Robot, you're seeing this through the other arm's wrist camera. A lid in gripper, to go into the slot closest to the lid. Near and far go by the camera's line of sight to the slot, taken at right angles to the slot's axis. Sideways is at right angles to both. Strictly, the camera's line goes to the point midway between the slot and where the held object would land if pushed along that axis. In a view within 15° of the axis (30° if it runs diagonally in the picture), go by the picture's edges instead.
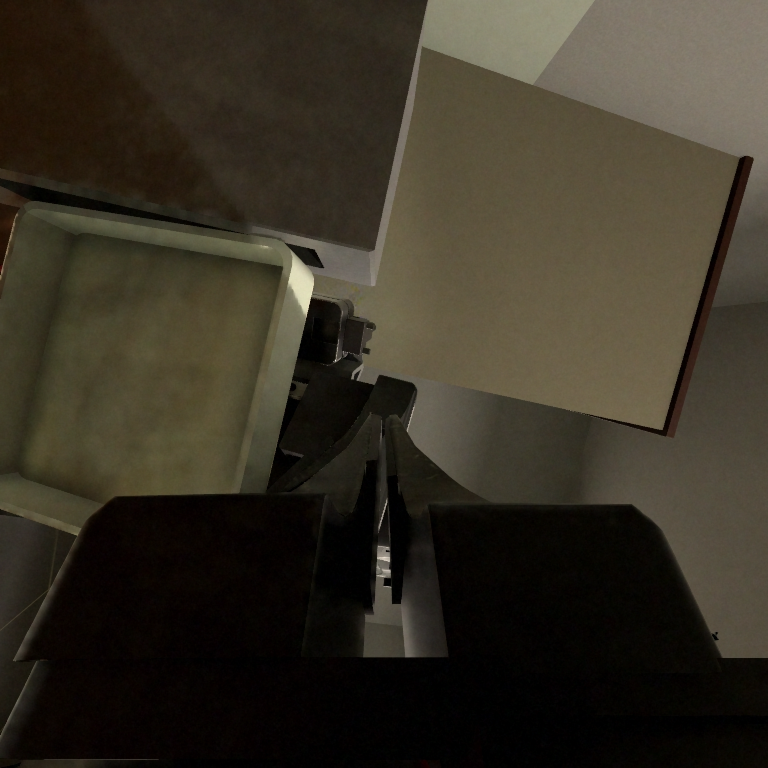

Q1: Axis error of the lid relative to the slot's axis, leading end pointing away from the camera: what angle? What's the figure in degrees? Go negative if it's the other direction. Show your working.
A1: Leading end at (171, 233)
50 mm back along its center line: (127, 415)
If it were straight, that would be at (137, 414)
The difference has a component of 2.3 px towards the camera
At about 0.85 px/mm, that's 2.3 / 0.85 = 2.7 mm
Its back end leans asin(2.7 / 50) = 3° that way, so its leading end points away from the camera
=> 3
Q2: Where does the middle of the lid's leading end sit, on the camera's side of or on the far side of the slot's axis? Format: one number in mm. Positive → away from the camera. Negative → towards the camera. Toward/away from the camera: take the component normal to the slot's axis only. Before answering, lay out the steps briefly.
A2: Leading end at (171, 233), slot at (166, 225)
Gap along the axis ≈ 1.4 mm
Pushed straight in, it lands at (171, 228)
Its miss has a component of 0.8 px away from the camera
Scale that way ≈ 0.79 px/mm
Offset = 0.8 / 0.79 = 1.0 mm
=> 1.0
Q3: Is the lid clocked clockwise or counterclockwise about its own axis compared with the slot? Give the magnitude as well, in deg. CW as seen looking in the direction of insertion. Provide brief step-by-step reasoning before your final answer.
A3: Across its leading end, its midline runs from (55, 214) to (302, 255)
Matched to the slot, that would run from (27, 199) to (310, 266)
So it's rolled about 11° counterclockwise
=> 11° counterclockwise
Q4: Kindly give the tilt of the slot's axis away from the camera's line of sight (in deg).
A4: 78
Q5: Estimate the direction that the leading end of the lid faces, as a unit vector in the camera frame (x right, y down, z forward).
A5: [0.22, -0.98, 0.02]
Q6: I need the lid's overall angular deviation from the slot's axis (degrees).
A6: 4
